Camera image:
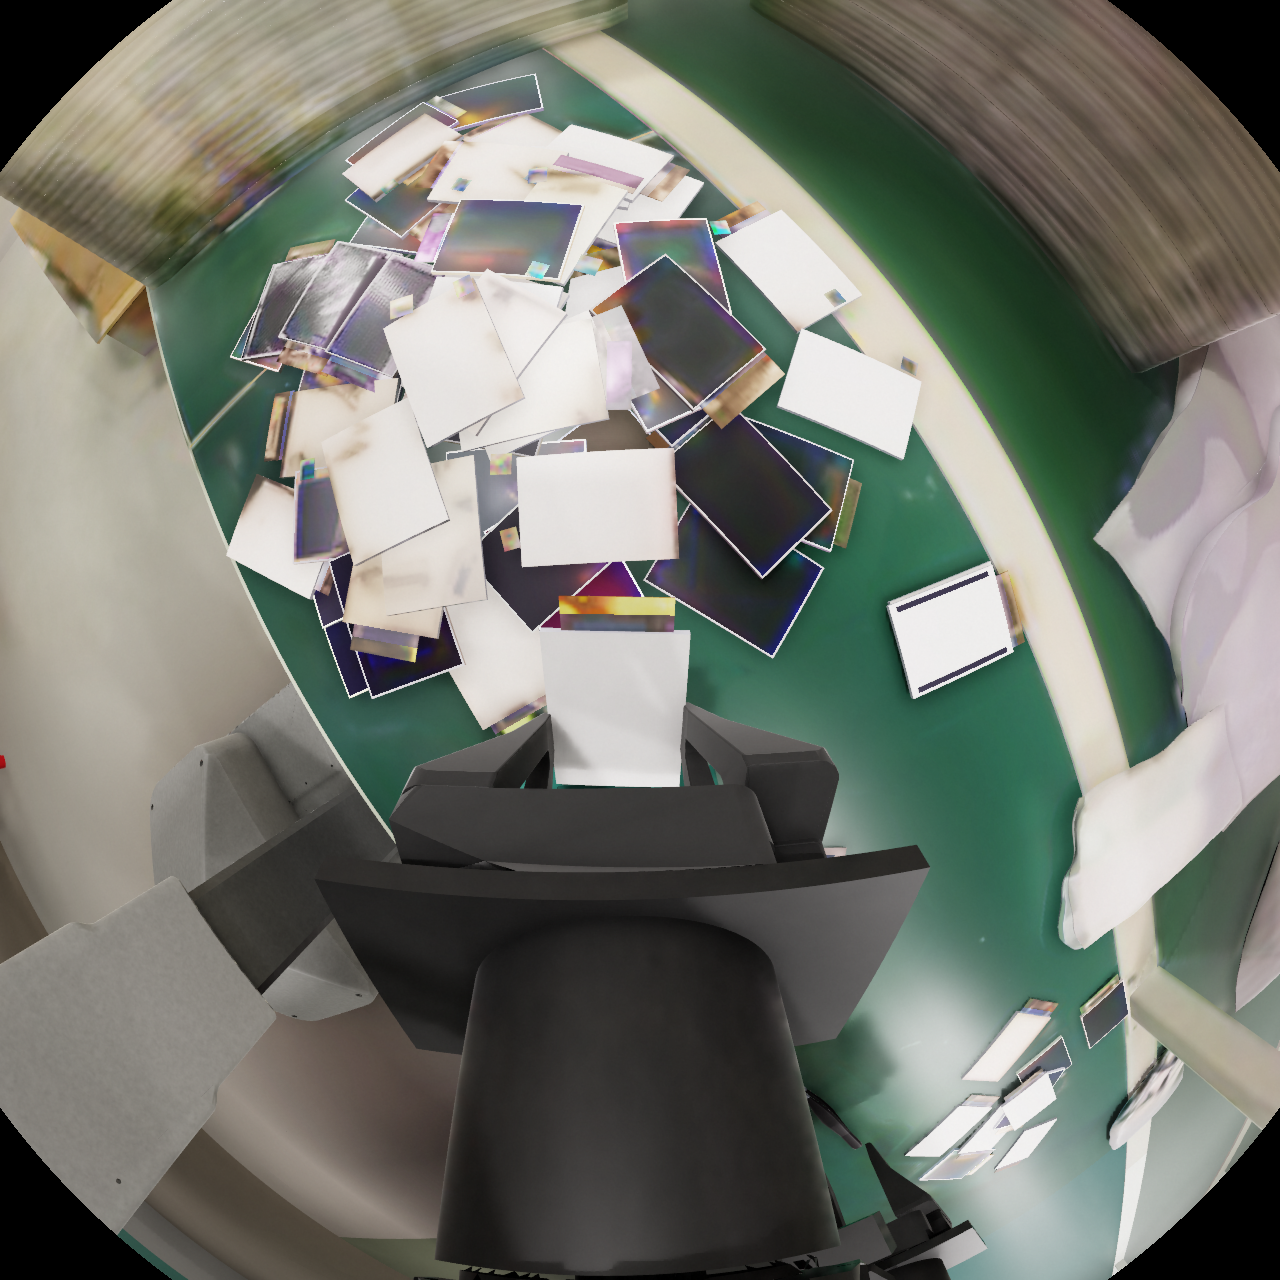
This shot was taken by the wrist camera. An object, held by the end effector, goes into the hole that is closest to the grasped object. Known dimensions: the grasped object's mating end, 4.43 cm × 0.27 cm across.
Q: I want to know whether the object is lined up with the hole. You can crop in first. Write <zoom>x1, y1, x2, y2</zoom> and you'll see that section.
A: <zoom>390, 530, 780, 920</zoom>
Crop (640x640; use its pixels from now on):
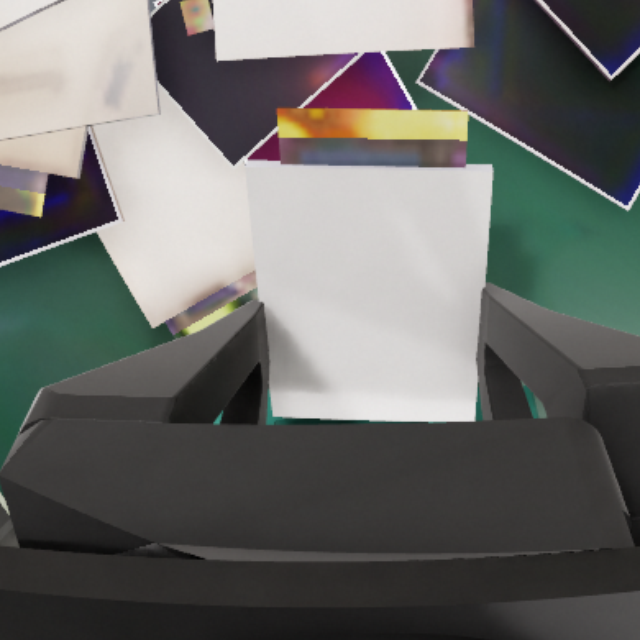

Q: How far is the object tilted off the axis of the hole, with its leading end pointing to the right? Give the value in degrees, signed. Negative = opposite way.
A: -1

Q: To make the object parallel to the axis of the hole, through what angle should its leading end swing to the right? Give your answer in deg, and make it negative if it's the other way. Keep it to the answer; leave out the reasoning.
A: 1

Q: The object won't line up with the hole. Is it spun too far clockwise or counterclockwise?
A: It's spun 2° too far clockwise.

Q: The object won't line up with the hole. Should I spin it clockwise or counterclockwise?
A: Spin it 2° counterclockwise.

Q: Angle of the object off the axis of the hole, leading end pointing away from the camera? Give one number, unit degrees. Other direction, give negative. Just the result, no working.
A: 11

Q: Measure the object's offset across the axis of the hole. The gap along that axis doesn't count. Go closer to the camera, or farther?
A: Farther.

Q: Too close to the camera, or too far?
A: Too close.

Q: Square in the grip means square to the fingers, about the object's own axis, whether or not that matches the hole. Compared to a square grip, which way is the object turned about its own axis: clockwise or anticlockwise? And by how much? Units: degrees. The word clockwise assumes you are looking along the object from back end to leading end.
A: 4° clockwise
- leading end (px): [373, 416]
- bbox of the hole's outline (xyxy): [273, 419, 475, 428]
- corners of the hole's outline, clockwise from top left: [275, 419], [474, 419], [475, 427], [273, 428]
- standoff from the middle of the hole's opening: 4 mm
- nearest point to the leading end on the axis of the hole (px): [373, 409]
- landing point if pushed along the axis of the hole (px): [373, 431]
